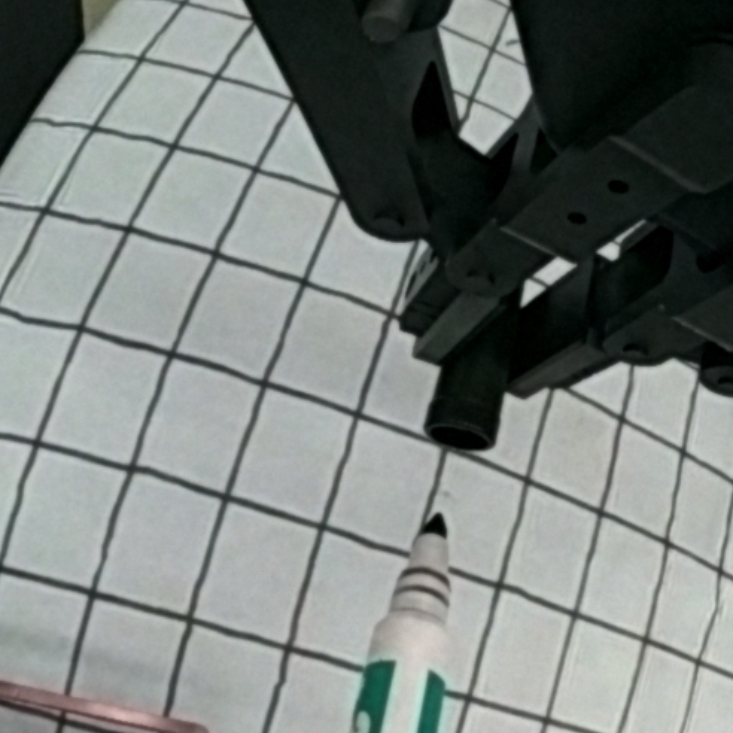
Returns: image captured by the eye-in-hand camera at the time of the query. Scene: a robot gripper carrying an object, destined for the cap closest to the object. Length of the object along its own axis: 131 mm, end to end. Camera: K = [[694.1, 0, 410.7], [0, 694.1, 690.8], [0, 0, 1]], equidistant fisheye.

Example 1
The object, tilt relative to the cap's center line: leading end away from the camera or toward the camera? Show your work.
If it were straight, the object would be seen about 76° from end-on
It's seen about 52° from end-on
Its tail end leans 76 - 52 = 24° toward the camera, so its leading end points away from the camera
So: Away

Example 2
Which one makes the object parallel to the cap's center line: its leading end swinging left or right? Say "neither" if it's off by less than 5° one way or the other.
neither

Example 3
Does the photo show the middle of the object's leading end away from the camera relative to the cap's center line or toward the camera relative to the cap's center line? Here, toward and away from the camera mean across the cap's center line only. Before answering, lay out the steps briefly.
Leading end at (439, 514), cap at (458, 438)
Gap along the axis ≈ 15.8 mm
Pushed straight in, it lands at (454, 448)
Its miss has a component of 11.1 px away from the camera
Scale that way ≈ 1.51 px/mm
Offset = 11.1 / 1.51 = 7.4 mm
So: Away

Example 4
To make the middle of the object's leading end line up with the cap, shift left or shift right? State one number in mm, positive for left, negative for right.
-0.4
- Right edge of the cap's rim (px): (487, 445)
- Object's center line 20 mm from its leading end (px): (423, 589)
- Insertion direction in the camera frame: [0.23, -0.97, -0.02]
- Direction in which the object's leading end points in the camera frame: [0.18, -0.90, 0.40]
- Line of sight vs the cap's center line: 70°
